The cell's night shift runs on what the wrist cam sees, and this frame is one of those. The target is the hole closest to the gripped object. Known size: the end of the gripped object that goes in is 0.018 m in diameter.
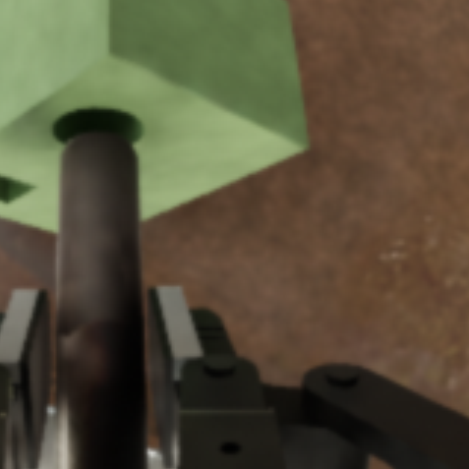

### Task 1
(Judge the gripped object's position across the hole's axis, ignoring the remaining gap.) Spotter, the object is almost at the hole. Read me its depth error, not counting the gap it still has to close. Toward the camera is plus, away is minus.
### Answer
-3.4 mm
